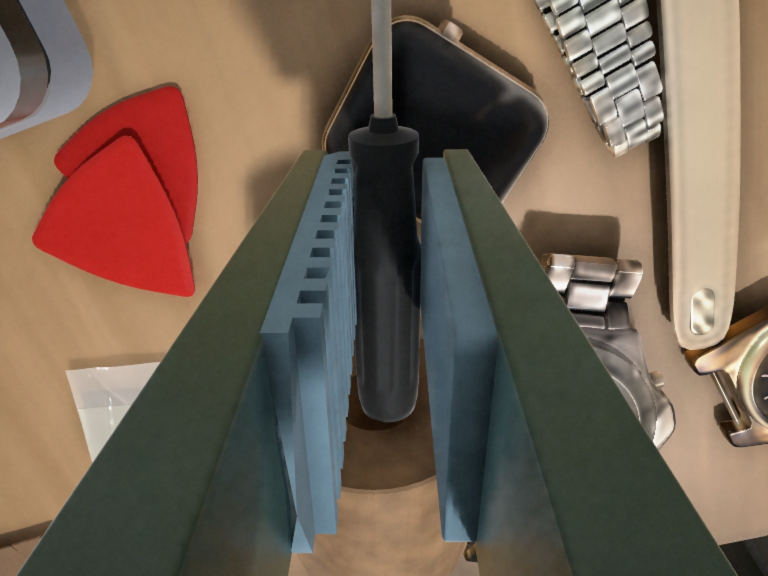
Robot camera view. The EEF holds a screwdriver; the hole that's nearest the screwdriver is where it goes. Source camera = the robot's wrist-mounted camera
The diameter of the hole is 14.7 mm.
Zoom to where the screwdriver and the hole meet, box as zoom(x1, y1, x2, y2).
zoom(220, 200, 530, 510)
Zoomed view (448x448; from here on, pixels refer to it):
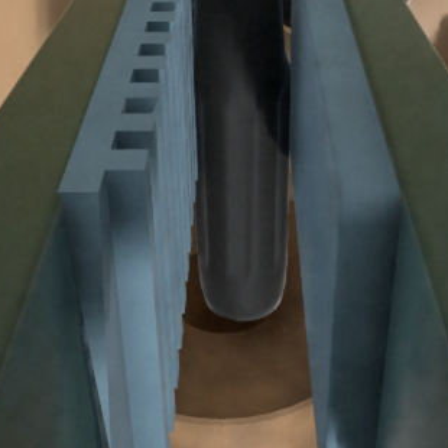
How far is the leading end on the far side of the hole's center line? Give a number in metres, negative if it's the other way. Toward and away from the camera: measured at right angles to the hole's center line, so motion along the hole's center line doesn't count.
-0.0045
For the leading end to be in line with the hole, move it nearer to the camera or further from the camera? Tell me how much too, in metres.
Further, 0.0045 m
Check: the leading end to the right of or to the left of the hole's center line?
Right
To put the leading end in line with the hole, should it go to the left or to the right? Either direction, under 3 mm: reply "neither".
neither
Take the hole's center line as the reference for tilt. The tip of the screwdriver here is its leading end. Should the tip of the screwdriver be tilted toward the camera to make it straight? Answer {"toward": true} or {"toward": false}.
{"toward": false}
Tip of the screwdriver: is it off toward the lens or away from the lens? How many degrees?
Toward the lens, 4°
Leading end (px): (243, 299)
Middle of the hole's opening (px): (225, 287)
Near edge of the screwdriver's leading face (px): (244, 328)
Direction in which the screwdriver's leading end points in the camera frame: [0.02, 0.85, 0.52]
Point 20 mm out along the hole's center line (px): (220, 162)
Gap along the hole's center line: 0.0025 m
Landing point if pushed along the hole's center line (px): (243, 313)
